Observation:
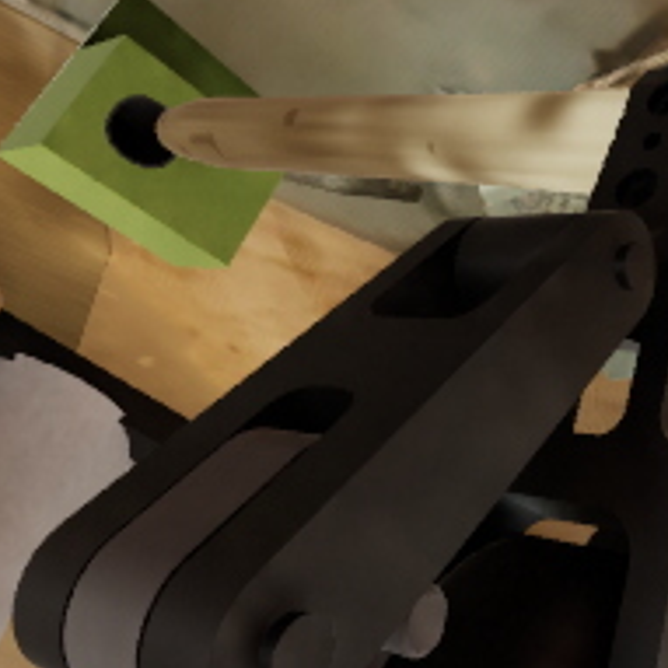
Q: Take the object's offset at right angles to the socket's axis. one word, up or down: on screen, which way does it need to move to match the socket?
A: up
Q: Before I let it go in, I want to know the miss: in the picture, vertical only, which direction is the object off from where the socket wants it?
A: Down
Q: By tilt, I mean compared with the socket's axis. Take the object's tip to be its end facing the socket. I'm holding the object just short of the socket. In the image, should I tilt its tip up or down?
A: Down
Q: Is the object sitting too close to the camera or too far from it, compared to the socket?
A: Too close
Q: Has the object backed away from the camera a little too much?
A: No
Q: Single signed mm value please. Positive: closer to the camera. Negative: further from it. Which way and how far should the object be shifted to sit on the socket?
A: -6.7
